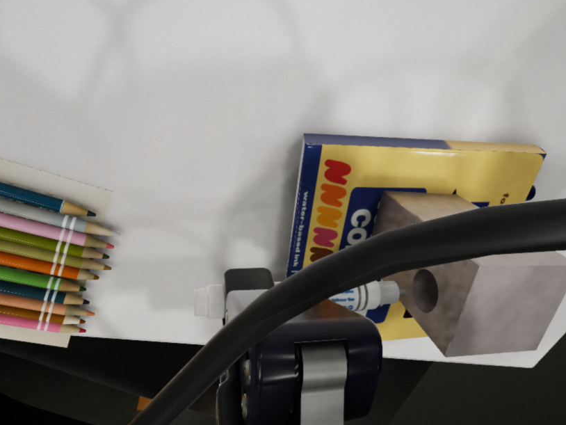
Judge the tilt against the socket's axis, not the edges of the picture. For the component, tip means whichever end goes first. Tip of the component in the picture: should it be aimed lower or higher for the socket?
lower

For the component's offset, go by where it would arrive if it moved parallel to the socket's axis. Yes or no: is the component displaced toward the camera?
No
